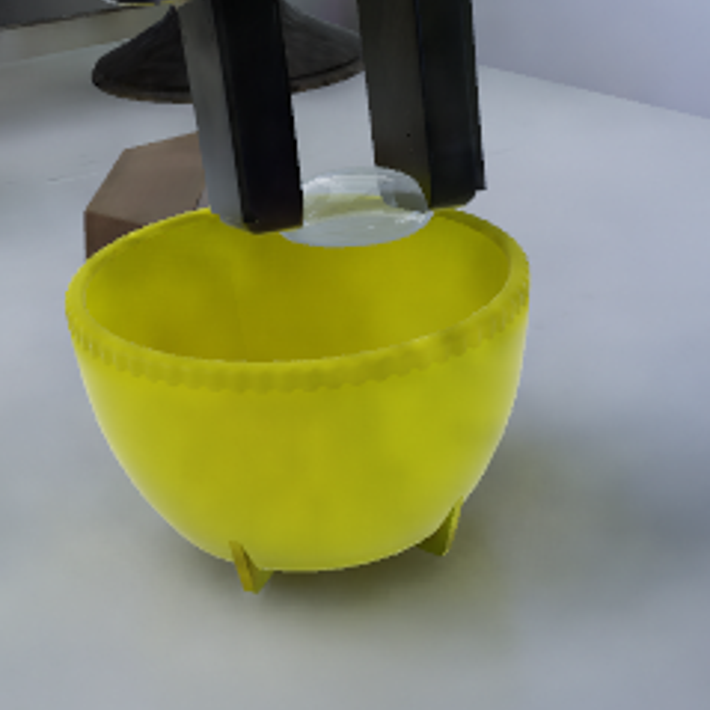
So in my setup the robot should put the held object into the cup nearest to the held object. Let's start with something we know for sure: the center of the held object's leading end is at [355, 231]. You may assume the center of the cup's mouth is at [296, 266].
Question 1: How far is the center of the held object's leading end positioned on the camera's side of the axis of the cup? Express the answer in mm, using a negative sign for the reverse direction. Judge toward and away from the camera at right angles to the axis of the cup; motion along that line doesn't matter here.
-1.4
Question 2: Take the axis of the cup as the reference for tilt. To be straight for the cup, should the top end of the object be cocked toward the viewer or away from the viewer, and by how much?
Toward the viewer, 6°
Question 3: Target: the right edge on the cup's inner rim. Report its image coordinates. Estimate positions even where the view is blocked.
[508, 251]
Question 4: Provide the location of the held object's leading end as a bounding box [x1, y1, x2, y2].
[278, 212, 433, 252]
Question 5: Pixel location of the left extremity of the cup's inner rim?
[84, 281]
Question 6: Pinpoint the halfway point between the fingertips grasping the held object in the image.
[347, 208]
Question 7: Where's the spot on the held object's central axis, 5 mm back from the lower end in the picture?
[352, 190]
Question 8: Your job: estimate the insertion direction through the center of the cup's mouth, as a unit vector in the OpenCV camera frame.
[0.06, 0.84, 0.55]
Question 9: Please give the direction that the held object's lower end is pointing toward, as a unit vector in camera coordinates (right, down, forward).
[0.08, 0.89, 0.45]
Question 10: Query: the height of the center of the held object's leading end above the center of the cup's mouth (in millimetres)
3.6 mm
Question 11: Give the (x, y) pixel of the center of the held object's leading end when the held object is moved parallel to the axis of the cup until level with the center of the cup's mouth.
[357, 258]
